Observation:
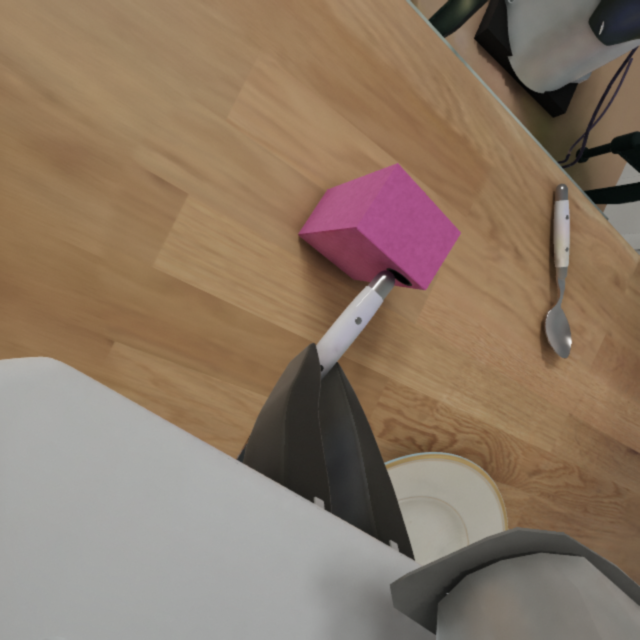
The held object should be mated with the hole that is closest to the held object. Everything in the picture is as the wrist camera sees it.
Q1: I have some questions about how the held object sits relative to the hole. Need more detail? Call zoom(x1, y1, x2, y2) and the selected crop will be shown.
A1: zoom(310, 200, 450, 340)
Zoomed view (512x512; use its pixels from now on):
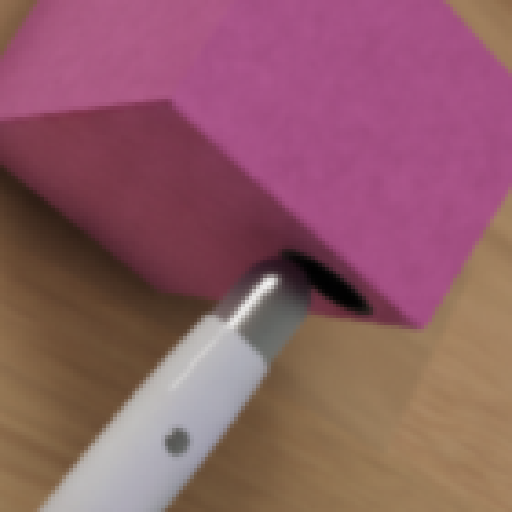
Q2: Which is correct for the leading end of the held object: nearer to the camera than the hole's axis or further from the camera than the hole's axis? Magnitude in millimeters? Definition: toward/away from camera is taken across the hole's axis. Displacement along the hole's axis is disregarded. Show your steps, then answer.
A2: Leading end at (297, 266), hole at (326, 282)
Gap along the axis ≈ 1.4 mm
Pushed straight in, it lands at (302, 259)
Its miss has a component of 8.3 px nearer to the camera
Scale that way ≈ 1.94 px/mm
Offset = 8.3 / 1.94 = 4.3 mm
So: Nearer, 4.3 mm
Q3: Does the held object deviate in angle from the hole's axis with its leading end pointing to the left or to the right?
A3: Right
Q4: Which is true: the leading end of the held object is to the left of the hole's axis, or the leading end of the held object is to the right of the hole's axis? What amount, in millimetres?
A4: Left, 5.0 mm
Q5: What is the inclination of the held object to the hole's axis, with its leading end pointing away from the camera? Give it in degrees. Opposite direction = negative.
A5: 2
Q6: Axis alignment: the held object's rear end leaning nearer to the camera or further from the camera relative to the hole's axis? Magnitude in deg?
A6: Nearer, 2°
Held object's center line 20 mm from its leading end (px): (217, 366)
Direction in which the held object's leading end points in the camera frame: [0.63, -0.77, 0.10]
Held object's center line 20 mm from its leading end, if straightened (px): (229, 376)
